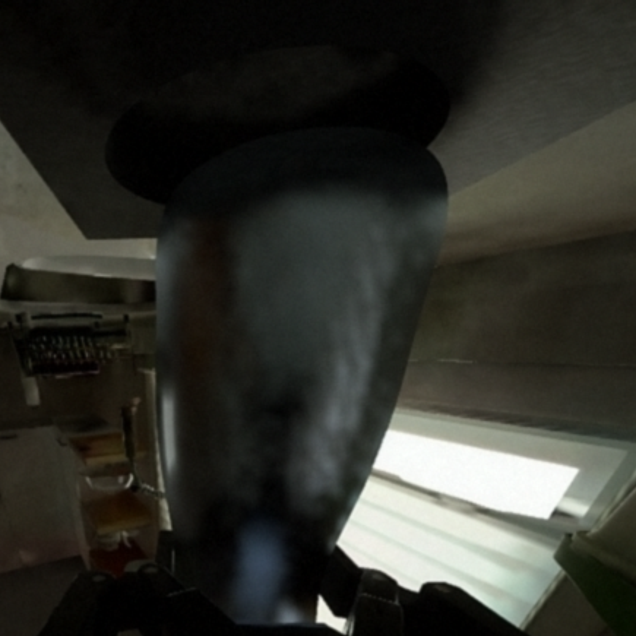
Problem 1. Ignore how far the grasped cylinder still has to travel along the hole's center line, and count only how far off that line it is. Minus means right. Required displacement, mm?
10.0 mm

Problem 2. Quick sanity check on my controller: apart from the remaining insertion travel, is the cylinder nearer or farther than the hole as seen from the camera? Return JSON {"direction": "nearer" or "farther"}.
{"direction": "farther"}

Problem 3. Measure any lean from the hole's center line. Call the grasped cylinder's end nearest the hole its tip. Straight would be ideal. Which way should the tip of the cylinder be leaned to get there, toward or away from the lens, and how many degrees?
Toward the lens, 6°
